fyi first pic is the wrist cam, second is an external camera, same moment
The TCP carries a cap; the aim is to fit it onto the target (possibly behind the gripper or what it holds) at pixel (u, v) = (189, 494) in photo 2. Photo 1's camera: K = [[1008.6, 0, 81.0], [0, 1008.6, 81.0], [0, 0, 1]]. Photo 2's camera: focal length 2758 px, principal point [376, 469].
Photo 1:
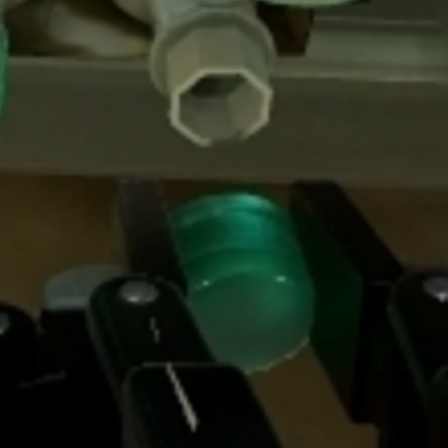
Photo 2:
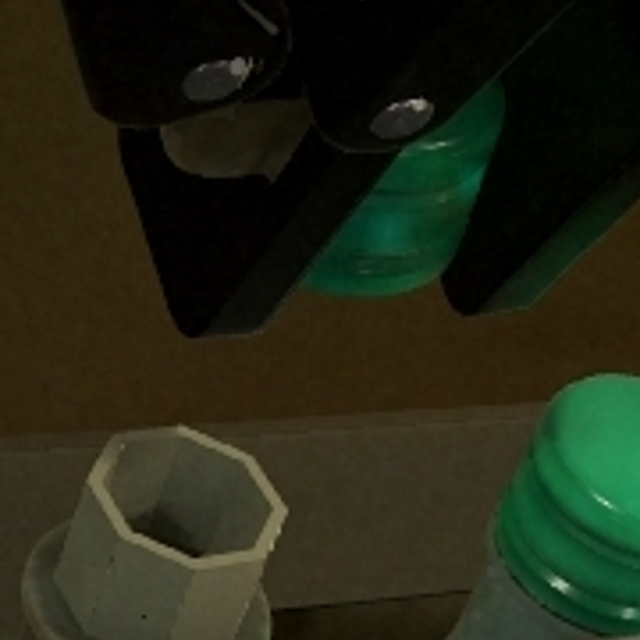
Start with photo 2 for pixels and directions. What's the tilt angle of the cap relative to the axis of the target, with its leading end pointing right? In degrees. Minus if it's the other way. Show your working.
Leading end at [324, 208]
10 mm back along its center line: [354, 122]
If it were straight, that would be at [357, 121]
The difference has a component of 3.2 px left
At about 11.27 px/mm, that's 3.2 / 11.27 = 0.3 mm
Its back end leans asin(0.3 / 10) = 2° that way, so its leading end points right
Answer: 2
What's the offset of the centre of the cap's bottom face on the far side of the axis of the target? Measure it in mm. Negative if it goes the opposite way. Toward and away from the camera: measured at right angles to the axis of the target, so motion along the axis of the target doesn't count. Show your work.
Photo 2: leading end at [324, 208], target at [189, 494]
Photo 1: leading end at [221, 246], target at [220, 107]
Let g be the gap along the axis, d the offset away from photo 2's camera, and s the offset to the right in photo 2
s ≈ 2.3 mm
In photo 2 it looks 28.8 mm out along the axis: 0.75 g + 0.66 d = 28.8
In photo 1 it looks -4.1 mm across the axis (right is positive): -0.79 d - 0.62 s = -4.1
Solving: g = 35.4 mm, d = 3.4 mm
Answer: 3.4
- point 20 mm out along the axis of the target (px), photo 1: [233, 178]
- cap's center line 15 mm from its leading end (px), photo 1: [236, 318]
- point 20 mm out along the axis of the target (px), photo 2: [245, 344]
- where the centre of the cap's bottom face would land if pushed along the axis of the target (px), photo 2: [218, 482]
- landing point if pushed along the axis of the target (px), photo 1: [199, 112]
